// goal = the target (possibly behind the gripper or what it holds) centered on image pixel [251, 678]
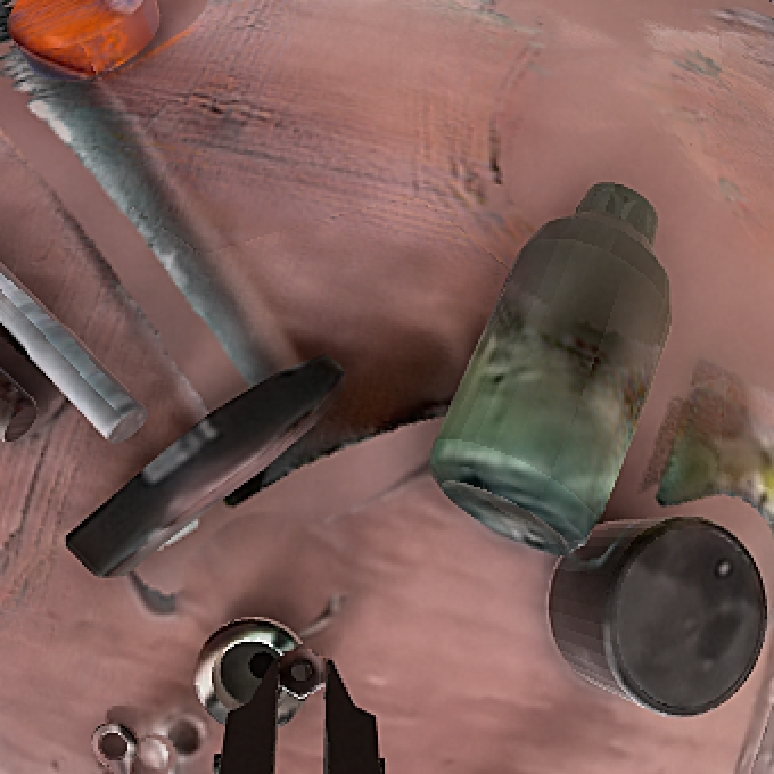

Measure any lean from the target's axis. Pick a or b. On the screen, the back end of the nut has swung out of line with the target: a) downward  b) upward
b
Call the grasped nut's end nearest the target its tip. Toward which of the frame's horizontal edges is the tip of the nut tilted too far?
Toward the bottom edge
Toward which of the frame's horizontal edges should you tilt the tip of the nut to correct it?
Toward the top edge
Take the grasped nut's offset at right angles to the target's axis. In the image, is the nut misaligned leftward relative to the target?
No
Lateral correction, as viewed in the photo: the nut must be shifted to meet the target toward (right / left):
Left
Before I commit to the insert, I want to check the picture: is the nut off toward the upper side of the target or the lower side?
It's off toward the upper side in the picture.
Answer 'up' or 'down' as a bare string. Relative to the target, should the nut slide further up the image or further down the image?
down
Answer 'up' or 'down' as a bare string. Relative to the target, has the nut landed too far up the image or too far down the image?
up
